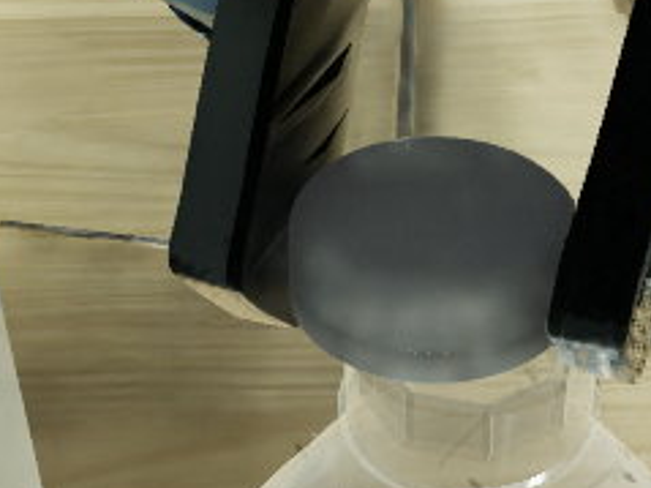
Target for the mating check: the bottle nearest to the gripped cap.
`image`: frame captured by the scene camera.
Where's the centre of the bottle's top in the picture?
(471, 336)

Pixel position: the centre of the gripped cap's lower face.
(435, 291)

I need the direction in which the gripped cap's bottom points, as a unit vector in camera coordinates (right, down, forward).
[-0.06, 0.84, 0.55]

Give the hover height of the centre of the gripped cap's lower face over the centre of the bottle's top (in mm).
5.4 mm

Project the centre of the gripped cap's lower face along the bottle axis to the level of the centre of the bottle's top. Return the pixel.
(434, 335)

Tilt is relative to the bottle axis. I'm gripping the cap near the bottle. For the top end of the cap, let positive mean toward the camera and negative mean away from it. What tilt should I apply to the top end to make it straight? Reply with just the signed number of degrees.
1.7

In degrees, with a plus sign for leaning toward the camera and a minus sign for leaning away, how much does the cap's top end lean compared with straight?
-1.7°
